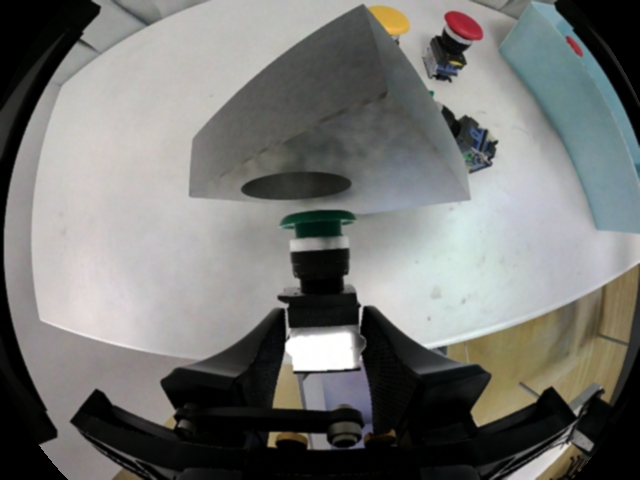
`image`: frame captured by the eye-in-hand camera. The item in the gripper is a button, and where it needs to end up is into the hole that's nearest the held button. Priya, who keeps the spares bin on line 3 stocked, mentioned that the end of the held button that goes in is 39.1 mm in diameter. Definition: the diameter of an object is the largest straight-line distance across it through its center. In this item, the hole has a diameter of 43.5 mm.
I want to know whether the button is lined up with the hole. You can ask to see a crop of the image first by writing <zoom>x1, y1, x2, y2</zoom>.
<zoom>150, 120, 480, 450</zoom>
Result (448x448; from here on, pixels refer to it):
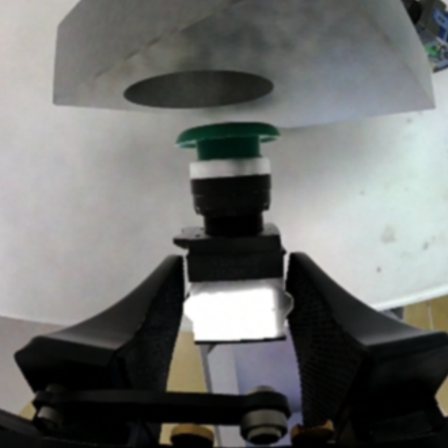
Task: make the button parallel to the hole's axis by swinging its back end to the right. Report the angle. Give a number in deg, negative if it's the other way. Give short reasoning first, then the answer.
Leading end at x=228, y=126
50 mm back along its center line: x=235, y=262
If it were straight, that would be at x=236, y=262
The difference has a component of 0.8 px to the left
At about 2.7 px/mm, that's 0.8 / 2.7 = 0.3 mm
Its back end leans asin(0.3 / 50) = 0° that way
Answer: 0
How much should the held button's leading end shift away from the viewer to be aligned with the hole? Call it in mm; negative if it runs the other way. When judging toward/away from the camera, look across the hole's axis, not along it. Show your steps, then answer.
Leading end at x=228, y=126, hole at x=198, y=93
Gap along the axis ≈ 6.9 mm
Pushed straight in, it lands at x=226, y=108
Its miss has a component of 16.4 px away from the viewer
Scale that way ≈ 0.65 px/mm
Offset = 16.4 / 0.65 = 25.2 mm
Answer: -25.2
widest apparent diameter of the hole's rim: 151 px
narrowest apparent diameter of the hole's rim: 38 px
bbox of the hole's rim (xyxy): [123, 70, 273, 108]
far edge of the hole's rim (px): x=202, y=107
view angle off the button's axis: 82°
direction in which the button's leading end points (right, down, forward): [-0.06, -1.00, 0.03]
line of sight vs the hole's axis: 76°
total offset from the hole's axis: 26.8 mm
